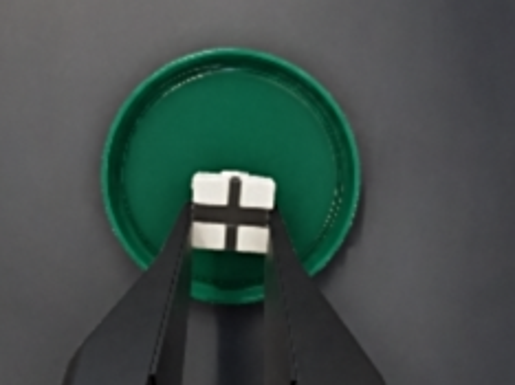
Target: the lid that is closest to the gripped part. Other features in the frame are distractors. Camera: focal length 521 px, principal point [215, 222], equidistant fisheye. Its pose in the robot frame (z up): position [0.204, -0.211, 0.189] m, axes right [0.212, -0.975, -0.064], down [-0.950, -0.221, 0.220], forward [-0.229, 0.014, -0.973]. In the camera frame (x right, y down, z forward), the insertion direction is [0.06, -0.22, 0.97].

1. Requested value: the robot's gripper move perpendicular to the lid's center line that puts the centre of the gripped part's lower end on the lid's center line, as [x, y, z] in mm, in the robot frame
[7.8, 1.6, 0.0]
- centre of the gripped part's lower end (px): [228, 207]
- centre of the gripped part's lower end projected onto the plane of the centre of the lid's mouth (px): [229, 203]
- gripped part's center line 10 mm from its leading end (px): [227, 213]
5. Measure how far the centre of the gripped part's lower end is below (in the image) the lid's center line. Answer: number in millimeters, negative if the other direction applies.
7.9
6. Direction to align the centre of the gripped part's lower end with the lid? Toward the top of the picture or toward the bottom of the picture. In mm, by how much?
up, 7.9 mm
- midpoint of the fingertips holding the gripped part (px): [233, 216]
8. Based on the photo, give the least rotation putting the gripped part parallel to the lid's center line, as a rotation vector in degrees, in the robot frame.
[-1, 0, 0]
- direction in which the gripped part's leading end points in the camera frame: [0.04, -0.22, 0.97]
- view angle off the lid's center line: 8°
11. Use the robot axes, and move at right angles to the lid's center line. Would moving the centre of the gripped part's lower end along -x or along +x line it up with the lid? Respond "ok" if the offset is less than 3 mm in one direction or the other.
+x
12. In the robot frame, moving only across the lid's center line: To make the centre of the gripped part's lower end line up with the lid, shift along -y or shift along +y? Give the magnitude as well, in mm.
+y, 1.6 mm
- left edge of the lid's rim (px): [106, 180]
